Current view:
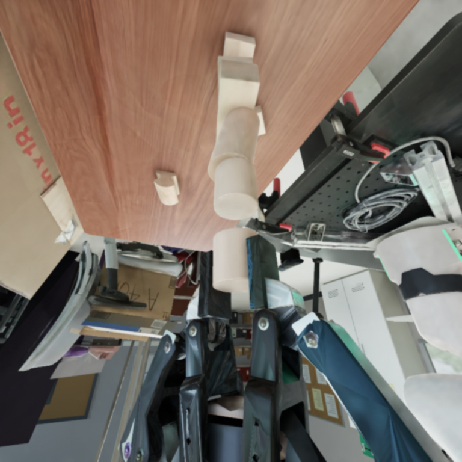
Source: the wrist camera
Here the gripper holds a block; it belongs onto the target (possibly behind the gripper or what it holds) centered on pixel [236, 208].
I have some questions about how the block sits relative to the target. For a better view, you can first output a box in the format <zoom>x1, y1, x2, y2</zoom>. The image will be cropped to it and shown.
<zoom>170, 150, 340, 320</zoom>
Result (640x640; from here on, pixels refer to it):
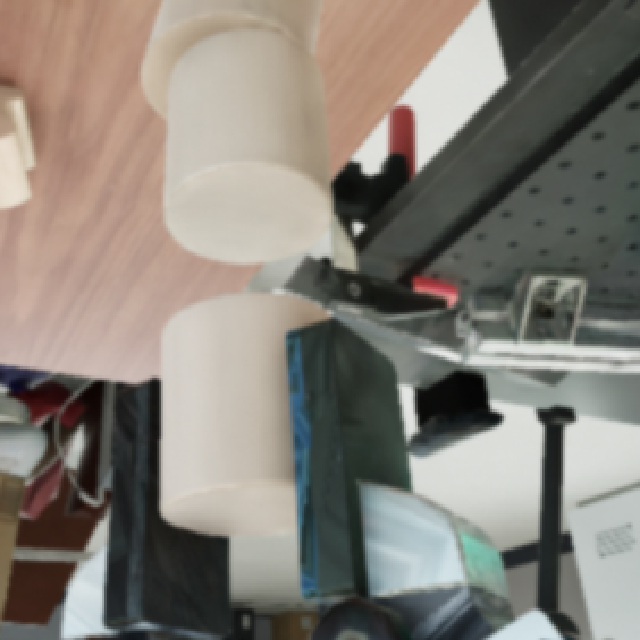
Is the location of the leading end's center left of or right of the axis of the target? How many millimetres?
left, 0.3 mm
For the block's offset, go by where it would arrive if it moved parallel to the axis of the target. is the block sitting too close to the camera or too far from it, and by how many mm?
too far from the camera, 7.0 mm
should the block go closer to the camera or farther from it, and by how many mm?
closer to the camera, 7.0 mm
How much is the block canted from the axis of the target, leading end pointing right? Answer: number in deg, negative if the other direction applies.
-1
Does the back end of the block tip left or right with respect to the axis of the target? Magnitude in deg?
right, 1 degree
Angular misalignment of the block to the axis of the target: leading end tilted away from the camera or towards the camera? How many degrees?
0 degrees
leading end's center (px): [249, 334]
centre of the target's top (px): [249, 220]
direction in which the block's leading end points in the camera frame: [-0.03, -0.87, 0.49]
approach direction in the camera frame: [-0.01, -0.87, 0.49]
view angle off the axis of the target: 55 degrees
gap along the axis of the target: 18.0 mm
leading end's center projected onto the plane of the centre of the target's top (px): [247, 243]
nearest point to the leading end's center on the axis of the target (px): [251, 314]
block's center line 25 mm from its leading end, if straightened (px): [252, 484]
